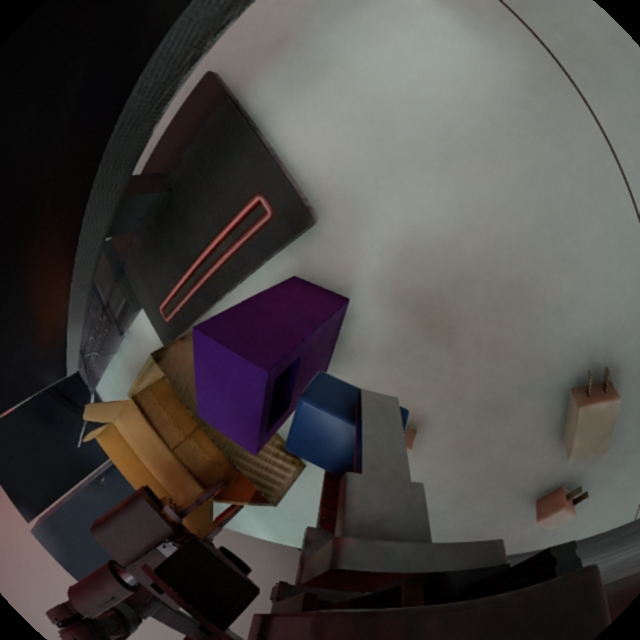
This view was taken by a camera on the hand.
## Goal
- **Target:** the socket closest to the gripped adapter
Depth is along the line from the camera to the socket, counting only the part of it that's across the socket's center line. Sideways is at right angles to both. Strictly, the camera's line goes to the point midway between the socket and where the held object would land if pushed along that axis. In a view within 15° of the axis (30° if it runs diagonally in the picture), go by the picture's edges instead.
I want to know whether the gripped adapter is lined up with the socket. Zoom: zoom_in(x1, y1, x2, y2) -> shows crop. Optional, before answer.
zoom_in(240, 300, 410, 470)
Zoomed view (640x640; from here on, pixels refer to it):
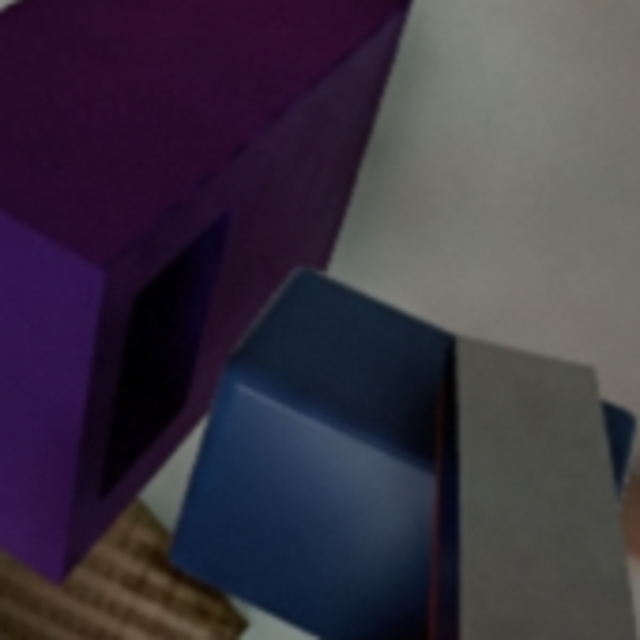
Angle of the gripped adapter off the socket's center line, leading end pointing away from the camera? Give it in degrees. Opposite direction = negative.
-3
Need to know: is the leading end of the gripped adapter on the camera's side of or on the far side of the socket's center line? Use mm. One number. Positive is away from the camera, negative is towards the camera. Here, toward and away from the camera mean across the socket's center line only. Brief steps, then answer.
Leading end at [219, 413], socket at [162, 361]
Gap along the axis ≈ 11.5 mm
Pushed straight in, it lands at [137, 367]
Its miss has a component of 18.2 px towards the camera
Scale that way ≈ 2.32 px/mm
Offset = 18.2 / 2.32 = 7.8 mm
=> -7.8
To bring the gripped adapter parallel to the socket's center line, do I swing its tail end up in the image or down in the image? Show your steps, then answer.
Leading end at [219, 413]
20 mm back along its center line: [374, 489]
If it were straight, that would be at [371, 494]
The difference has a component of 6.0 px up in the image
At about 8.65 px/mm, that's 6.0 / 8.65 = 0.7 mm
Its tail end leans asin(0.7 / 20) = 2° that way, so its leading end points down in the image
=> down
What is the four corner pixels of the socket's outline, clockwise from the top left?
[132, 298], [234, 201], [185, 407], [96, 506]
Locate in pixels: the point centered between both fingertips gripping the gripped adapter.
[445, 502]
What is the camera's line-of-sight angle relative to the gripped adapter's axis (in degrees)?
80 degrees
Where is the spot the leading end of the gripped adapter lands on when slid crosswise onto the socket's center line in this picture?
[240, 404]
